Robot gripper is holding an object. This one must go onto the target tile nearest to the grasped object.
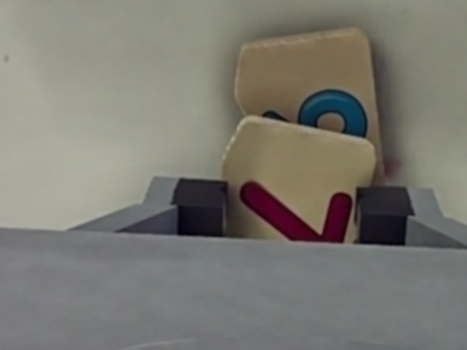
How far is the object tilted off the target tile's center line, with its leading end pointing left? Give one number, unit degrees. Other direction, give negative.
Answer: 1
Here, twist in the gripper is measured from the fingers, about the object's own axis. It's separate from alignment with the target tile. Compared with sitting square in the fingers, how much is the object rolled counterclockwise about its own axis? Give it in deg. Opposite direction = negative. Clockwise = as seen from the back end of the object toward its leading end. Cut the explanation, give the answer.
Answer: -10
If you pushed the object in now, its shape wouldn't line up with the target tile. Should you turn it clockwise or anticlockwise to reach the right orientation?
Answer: Turn it anticlockwise.
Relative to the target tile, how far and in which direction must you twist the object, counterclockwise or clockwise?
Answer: Twist it 20° counterclockwise.
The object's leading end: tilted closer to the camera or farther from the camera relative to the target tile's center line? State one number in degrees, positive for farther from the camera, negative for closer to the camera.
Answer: 6
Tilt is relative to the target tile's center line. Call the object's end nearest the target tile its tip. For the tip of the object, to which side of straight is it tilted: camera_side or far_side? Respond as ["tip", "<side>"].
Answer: ["tip", "far_side"]
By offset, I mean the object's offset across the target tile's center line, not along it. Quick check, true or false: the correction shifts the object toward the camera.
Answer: True
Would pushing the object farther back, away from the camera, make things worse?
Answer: Yes
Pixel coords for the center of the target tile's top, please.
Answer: (309, 124)
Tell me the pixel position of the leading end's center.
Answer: (285, 212)
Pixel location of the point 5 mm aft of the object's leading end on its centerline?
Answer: (285, 220)
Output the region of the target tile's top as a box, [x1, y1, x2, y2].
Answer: [227, 30, 387, 212]
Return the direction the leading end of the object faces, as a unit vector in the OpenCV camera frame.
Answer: [0.08, -0.20, 0.98]
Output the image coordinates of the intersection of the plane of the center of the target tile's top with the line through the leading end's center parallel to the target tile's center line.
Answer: (286, 184)
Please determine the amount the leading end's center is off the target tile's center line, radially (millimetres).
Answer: 14 mm
